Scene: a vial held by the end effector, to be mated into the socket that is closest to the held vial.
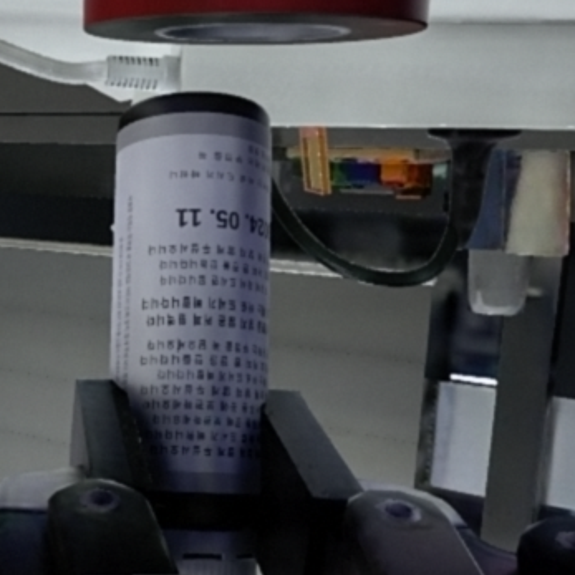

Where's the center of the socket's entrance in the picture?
(251, 33)

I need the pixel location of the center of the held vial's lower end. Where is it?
(193, 115)

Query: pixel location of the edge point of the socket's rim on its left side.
(163, 33)

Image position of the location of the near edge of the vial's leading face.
(192, 87)

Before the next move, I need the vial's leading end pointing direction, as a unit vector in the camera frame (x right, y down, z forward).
[0.04, -0.99, 0.11]

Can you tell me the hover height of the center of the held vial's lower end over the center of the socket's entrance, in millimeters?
12.4 mm

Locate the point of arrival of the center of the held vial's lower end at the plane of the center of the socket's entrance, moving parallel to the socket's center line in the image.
(197, 32)

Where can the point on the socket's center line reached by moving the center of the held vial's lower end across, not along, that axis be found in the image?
(246, 115)

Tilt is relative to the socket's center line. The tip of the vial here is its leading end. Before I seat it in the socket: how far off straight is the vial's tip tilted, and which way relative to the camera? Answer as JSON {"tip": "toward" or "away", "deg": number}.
{"tip": "away", "deg": 19}

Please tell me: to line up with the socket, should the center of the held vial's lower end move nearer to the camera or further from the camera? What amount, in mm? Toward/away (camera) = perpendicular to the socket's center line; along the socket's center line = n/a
Unclear from this view: somewhere between 9.0 mm nearer and 4.0 mm further. A closer look or another angle would help.

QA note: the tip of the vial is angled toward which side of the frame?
Left

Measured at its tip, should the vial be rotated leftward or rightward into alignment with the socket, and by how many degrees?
Rightward, 2°
